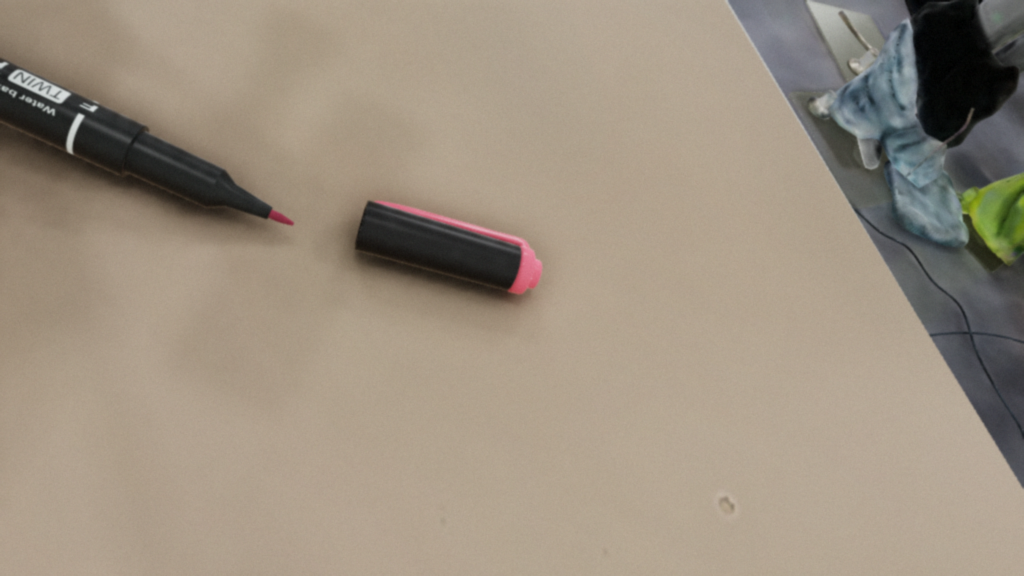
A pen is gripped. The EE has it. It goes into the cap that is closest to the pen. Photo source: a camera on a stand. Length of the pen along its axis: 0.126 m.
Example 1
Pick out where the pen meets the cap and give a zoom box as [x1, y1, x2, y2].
[110, 60, 390, 340]
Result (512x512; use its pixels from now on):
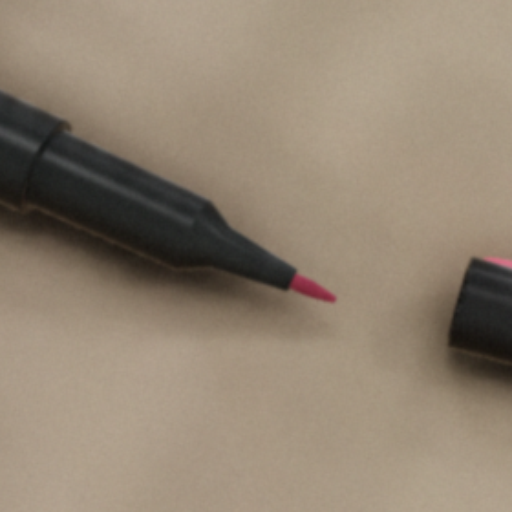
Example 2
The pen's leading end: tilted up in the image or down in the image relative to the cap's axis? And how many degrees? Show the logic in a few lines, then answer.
Leading end at [336, 300]
30 mm back along its center line: [57, 172]
If it were straight, that would be at [41, 218]
The difference has a component of 48.7 px up in the image
At about 9.71 px/mm, that's 48.7 / 9.71 = 5.0 mm
Its back end leans asin(5.0 / 30) = 10° that way, so its leading end points down in the image
=> Down, 10°
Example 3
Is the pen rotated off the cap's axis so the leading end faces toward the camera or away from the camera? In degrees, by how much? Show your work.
If it were straight, the pen would be seen about 93° from end-on
It's seen about 92° from end-on
Its back end leans 93 - 92 = 1° toward the camera, so its leading end points away from the camera
=> Away, 1°
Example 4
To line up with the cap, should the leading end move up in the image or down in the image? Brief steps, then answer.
Leading end at [336, 300], cap at [458, 301]
Gap along the axis ≈ 12.5 mm
Pushed straight in, it lands at [449, 332]
Its miss has a component of 32.0 px down in the image
Scale that way ≈ 8.96 px/mm
Offset = 32.0 / 8.96 = 3.6 mm
=> Up
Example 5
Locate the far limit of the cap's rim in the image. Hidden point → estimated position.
[457, 301]
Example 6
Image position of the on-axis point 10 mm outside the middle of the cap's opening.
[368, 275]
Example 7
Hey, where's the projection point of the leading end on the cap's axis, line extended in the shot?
[344, 268]
